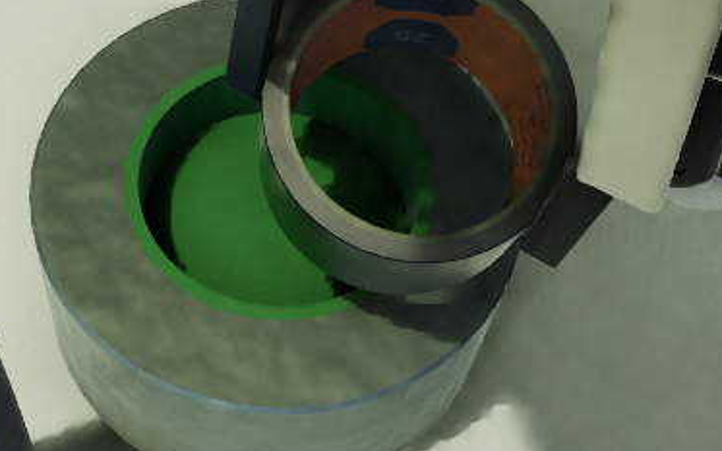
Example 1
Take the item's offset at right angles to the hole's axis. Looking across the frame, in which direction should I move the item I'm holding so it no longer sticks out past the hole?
To the left.

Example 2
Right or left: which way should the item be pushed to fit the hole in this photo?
It should be pushed to the left.

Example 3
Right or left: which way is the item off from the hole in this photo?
It's off to the right.

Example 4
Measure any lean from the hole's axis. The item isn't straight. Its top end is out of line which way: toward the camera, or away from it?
toward

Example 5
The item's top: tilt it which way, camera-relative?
Away from the camera.

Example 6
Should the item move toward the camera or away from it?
away

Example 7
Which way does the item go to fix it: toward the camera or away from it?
Away from the camera, 5.0 mm.

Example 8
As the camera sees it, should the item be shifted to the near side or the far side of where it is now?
the far side
